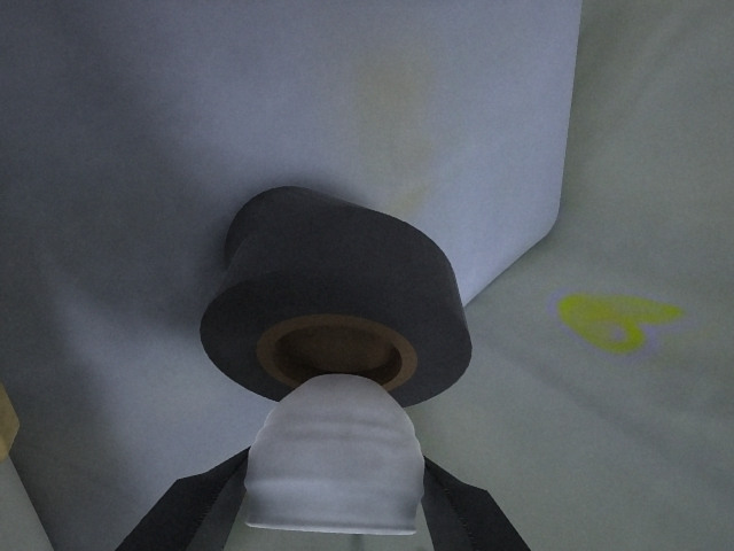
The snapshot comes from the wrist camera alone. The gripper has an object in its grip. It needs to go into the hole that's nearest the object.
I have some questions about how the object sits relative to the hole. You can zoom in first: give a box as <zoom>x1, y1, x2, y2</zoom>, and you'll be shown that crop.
<zoom>170, 181, 540, 551</zoom>
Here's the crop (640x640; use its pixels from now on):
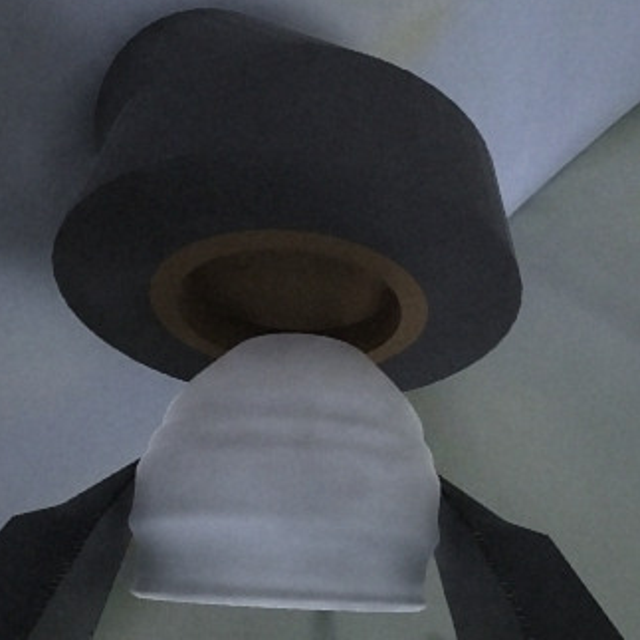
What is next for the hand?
Swing the object's tail end 6 deg closer to the camera, pivoting on its leading end. Move the object 3.8 mm left. Then slide it straight in.
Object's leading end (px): (300, 356)
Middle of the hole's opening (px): (289, 315)
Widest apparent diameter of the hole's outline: 225 px
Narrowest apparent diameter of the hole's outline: 115 px
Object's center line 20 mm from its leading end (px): (292, 450)
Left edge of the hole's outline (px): (176, 305)
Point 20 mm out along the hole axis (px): (280, 396)
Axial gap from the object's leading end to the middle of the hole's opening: 10.0 mm
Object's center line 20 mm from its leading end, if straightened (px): (292, 447)
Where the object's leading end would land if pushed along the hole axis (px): (304, 317)
